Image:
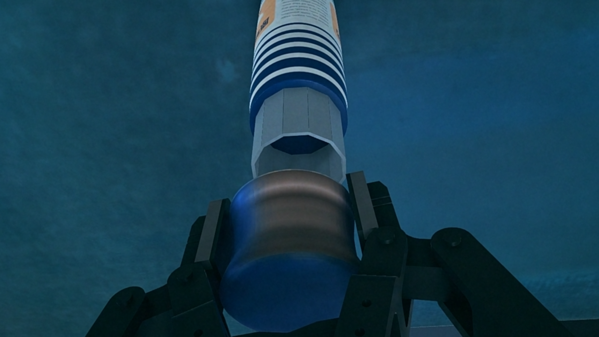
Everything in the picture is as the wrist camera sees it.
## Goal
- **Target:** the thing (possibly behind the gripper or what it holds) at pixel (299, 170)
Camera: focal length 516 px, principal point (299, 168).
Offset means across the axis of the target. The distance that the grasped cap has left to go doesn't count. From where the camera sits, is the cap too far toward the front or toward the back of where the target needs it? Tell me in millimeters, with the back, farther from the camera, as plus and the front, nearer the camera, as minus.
-1.9 mm
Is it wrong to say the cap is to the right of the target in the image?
Yes
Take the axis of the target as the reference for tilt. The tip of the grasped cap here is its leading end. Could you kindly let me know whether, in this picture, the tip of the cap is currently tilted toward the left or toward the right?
The tip is tilted toward the left.
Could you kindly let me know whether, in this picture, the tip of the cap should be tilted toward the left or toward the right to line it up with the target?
The tip should be tilted toward the right.
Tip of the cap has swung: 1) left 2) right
1
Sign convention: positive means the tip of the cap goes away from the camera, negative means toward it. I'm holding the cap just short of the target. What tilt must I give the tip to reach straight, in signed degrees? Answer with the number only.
3.8
